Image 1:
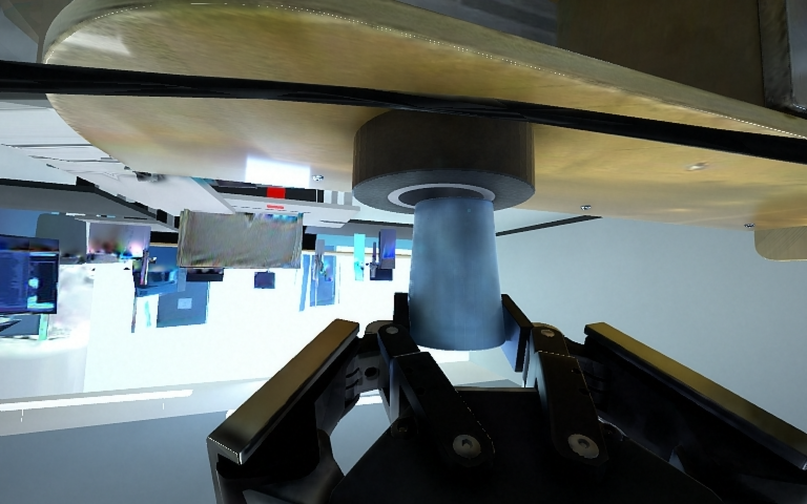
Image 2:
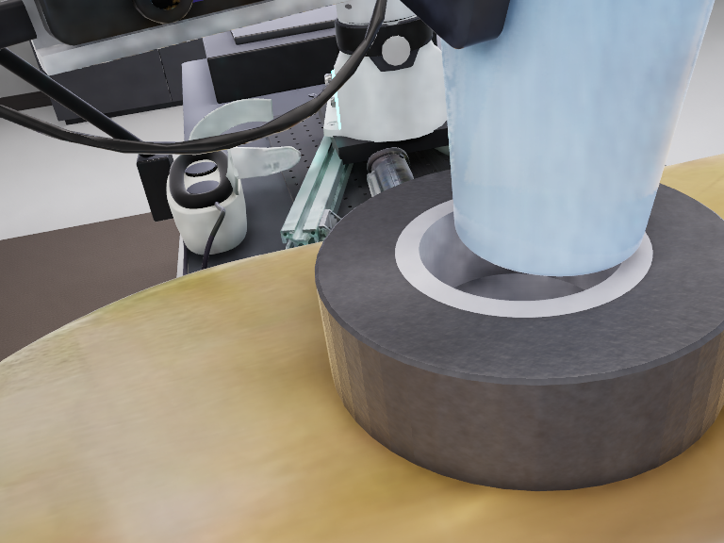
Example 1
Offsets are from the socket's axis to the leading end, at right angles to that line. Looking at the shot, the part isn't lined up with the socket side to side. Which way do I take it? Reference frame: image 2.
Left
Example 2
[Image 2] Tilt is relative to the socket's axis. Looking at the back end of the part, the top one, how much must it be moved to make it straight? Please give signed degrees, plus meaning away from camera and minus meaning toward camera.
+2°
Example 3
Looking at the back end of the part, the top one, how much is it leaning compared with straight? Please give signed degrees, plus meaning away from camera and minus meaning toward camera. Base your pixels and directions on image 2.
-2°
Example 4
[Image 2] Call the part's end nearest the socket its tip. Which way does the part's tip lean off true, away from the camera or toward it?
Away
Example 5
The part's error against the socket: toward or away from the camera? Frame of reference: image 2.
Away
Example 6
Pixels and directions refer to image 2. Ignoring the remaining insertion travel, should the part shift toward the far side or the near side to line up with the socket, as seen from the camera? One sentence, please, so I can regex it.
It should shift toward the near side.
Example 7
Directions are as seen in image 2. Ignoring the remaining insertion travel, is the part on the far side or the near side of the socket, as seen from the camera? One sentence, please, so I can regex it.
It is on the far side.
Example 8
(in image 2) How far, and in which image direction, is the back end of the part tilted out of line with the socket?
3° to the right
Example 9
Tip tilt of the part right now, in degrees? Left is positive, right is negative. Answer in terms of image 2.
+3°
